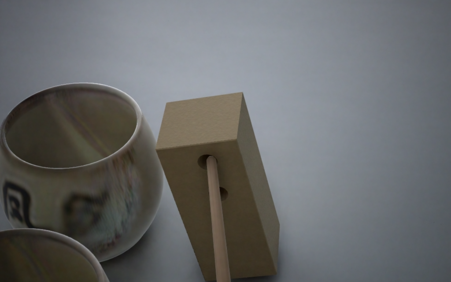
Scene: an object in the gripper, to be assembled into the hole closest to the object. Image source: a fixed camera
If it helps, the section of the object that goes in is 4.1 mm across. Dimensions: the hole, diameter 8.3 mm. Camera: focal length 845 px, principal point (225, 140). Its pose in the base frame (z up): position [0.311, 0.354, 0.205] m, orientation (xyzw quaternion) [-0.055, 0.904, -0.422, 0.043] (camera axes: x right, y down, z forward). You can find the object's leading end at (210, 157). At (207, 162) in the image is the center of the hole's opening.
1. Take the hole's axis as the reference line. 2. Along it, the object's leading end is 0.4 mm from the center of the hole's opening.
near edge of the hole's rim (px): (209, 154)
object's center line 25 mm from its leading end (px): (215, 203)
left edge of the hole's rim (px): (197, 160)
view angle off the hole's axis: 42°
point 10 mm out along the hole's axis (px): (205, 179)
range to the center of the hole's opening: 34.1 cm
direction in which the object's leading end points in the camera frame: [-0.08, -0.69, 0.72]
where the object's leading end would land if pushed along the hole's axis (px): (211, 156)
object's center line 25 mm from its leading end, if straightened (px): (204, 200)
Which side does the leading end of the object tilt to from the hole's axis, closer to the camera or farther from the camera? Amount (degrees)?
2° closer
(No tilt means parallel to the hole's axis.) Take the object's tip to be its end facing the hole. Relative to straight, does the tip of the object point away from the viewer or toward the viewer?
toward
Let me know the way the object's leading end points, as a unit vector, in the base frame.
[0.22, -0.97, 0.07]
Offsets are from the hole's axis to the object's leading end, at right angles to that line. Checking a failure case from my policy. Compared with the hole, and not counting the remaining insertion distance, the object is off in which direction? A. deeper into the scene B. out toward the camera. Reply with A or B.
B
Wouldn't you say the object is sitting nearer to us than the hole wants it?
Yes
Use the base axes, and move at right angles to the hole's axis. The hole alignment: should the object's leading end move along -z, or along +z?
-z
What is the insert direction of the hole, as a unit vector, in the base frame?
[0.04, -1.00, 0.00]
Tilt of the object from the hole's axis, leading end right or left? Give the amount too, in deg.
11° left
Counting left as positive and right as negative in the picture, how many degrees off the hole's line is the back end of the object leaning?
-11°
